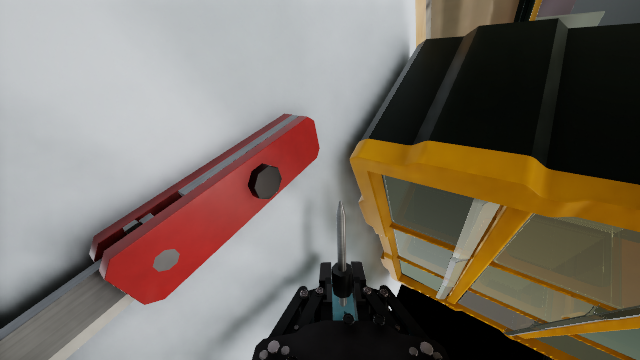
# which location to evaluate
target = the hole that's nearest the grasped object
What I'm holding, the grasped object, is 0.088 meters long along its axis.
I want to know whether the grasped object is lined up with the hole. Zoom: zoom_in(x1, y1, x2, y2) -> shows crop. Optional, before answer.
zoom_in(270, 220, 410, 360)
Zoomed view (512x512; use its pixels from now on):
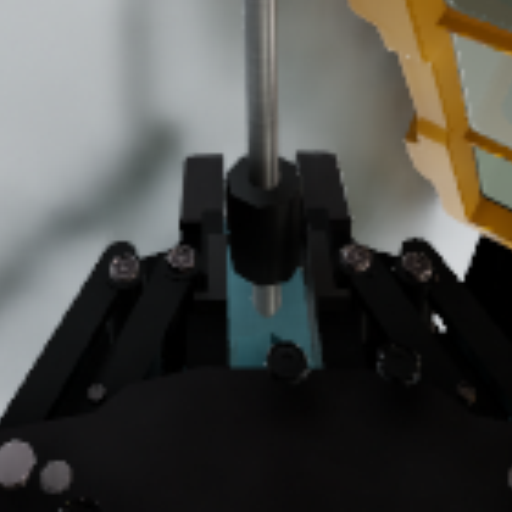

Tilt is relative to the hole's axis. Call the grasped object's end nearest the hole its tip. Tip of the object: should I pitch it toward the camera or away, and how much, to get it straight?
Away, 9°

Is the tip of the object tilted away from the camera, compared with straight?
No

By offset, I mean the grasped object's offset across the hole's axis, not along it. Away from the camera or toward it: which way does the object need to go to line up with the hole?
toward

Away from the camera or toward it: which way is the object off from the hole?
away
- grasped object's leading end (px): [266, 311]
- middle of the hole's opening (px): [263, 376]
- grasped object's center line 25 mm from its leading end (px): [264, 218]
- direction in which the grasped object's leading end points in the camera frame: [0.05, 0.93, 0.36]
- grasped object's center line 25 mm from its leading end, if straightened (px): [266, 234]
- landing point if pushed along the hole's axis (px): [266, 345]
